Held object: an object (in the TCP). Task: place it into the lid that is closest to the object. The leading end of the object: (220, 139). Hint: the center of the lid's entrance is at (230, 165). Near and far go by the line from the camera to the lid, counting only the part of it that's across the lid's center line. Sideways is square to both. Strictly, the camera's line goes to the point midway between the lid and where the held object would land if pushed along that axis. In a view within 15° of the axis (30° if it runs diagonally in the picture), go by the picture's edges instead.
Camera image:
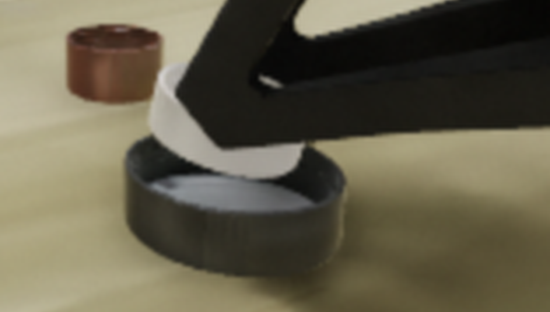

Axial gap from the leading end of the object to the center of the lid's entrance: 5.4 mm
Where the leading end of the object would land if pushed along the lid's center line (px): (219, 163)
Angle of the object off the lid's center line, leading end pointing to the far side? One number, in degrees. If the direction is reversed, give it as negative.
4
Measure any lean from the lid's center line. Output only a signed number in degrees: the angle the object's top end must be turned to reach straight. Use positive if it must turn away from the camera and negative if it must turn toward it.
4
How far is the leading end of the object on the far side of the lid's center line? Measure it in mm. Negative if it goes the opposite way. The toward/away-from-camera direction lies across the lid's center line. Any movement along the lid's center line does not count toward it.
0.4
